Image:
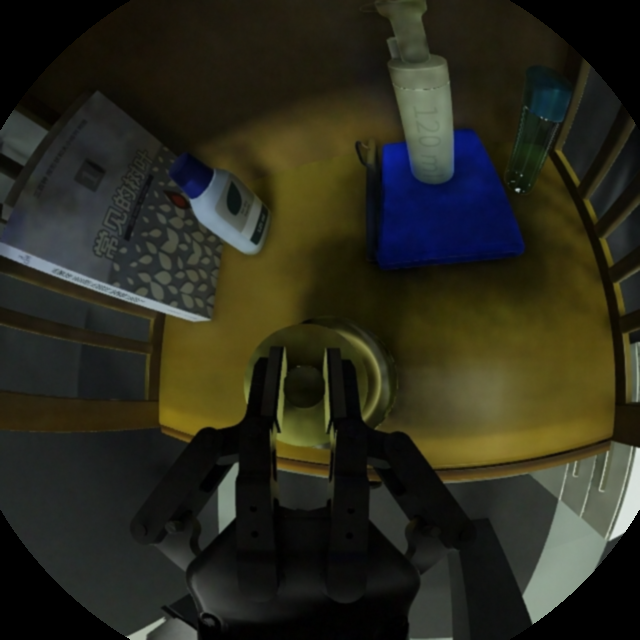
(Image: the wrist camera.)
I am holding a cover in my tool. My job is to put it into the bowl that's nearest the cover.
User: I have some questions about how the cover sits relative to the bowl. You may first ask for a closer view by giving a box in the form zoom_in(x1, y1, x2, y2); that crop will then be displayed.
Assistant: zoom_in(140, 230, 390, 480)
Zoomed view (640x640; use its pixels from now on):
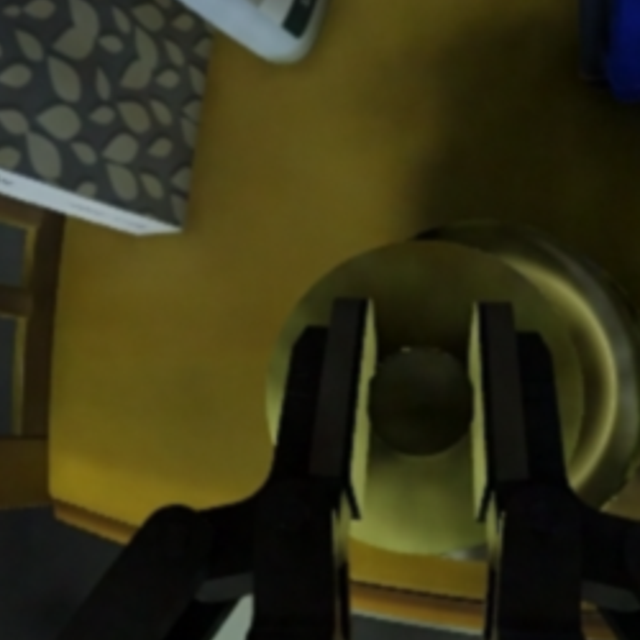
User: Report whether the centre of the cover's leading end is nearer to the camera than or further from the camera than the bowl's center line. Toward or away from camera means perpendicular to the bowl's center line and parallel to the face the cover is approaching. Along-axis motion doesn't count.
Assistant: Further
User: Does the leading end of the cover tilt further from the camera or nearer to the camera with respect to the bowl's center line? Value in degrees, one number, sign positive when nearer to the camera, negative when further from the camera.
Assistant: -22
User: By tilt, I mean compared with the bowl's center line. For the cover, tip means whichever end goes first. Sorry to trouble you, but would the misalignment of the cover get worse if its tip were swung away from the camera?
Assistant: Yes
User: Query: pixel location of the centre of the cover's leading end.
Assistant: (423, 398)
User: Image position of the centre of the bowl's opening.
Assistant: (465, 391)
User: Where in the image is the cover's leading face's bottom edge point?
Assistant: (432, 553)
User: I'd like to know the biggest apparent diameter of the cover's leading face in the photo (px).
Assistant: 317
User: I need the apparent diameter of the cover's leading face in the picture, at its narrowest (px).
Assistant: 311
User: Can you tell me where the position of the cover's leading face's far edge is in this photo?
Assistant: (266, 403)
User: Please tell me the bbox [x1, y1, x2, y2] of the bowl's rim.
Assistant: [326, 233, 630, 549]
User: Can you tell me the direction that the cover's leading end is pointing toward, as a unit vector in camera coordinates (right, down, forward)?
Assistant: [-0.03, 0.23, 0.97]
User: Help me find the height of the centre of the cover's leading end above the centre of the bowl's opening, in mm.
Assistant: 18.2
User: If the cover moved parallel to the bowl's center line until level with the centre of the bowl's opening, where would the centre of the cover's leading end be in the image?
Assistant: (452, 396)
